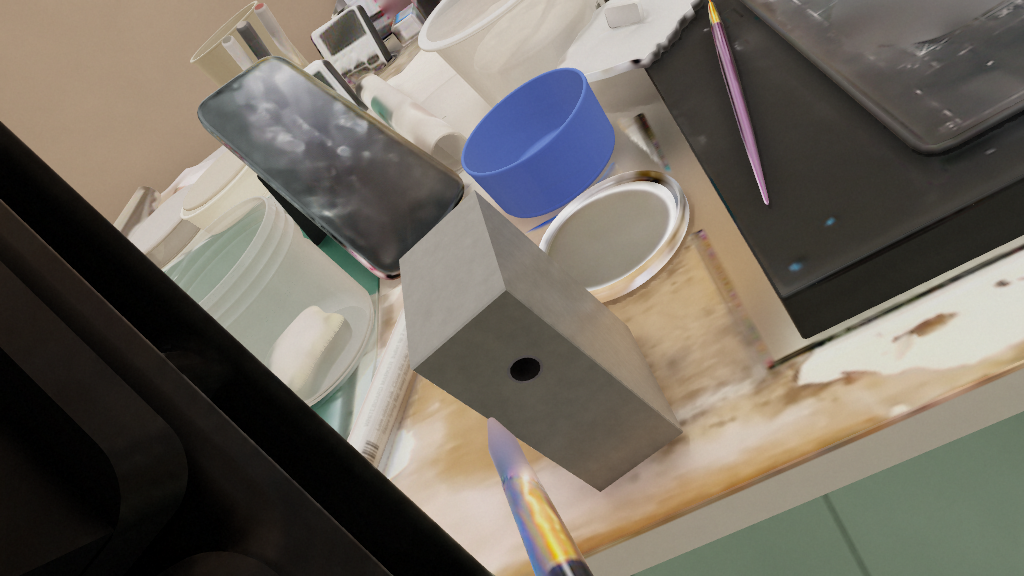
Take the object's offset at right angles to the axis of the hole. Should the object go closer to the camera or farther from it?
Farther
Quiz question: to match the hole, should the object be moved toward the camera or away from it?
Away from it
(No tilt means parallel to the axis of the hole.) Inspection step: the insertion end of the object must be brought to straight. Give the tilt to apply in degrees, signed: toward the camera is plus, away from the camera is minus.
11°
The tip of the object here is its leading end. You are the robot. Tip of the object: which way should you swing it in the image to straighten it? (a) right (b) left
a
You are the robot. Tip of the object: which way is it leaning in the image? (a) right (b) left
b
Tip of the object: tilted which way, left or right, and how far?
8° to the left
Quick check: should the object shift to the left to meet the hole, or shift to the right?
It should shift to the right.
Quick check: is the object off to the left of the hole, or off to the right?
It's off to the left.
